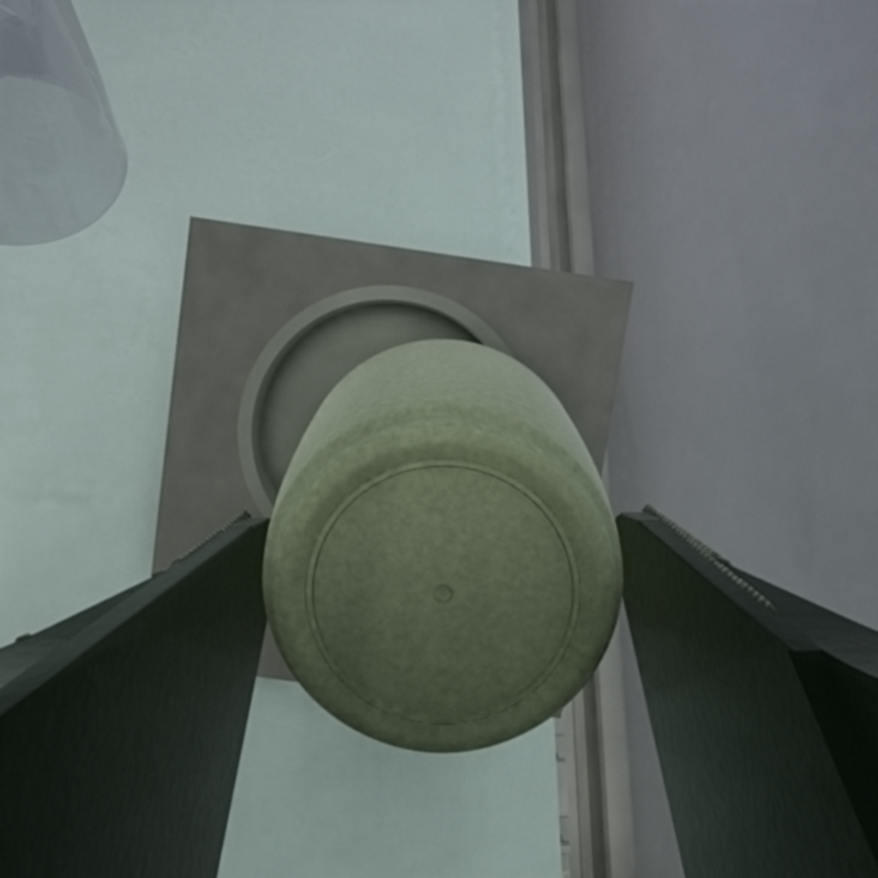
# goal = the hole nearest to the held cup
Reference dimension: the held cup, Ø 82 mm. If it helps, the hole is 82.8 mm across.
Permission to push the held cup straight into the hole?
Not yet. Move the held cup 16.6 mm to the left and 12.1 mm toward the top of the picture. Then slide it straight in.
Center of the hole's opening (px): (386, 436)
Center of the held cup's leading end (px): (441, 481)
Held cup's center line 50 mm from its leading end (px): (441, 523)
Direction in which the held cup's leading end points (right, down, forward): [0.00, -0.12, 0.99]
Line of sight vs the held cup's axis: 10 degrees
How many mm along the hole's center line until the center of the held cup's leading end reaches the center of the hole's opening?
Unclear from nearly end-on: about 6 to 28 mm. A look from the side would help.
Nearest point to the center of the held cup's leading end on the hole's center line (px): (384, 440)
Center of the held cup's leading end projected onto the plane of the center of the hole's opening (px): (441, 475)
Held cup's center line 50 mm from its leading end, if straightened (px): (442, 517)
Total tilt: 2 degrees
